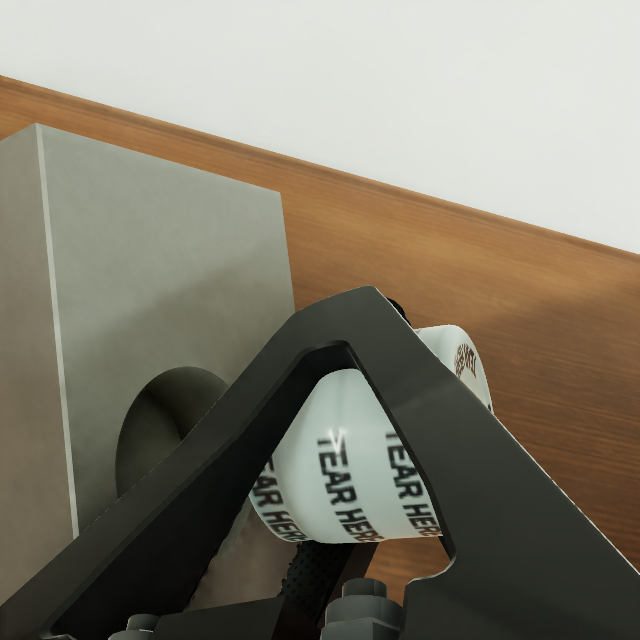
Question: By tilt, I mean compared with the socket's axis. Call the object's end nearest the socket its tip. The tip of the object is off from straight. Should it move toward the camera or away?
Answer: away
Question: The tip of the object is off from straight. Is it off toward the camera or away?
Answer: toward
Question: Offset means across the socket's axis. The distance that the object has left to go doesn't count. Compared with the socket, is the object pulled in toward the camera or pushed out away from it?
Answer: Pushed out
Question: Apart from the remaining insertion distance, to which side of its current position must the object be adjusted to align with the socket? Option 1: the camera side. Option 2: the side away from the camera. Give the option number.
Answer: 1
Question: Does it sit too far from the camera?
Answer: Yes.
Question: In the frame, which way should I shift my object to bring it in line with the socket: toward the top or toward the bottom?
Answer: bottom
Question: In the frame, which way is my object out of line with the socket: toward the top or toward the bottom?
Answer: top
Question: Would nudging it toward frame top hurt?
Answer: Yes
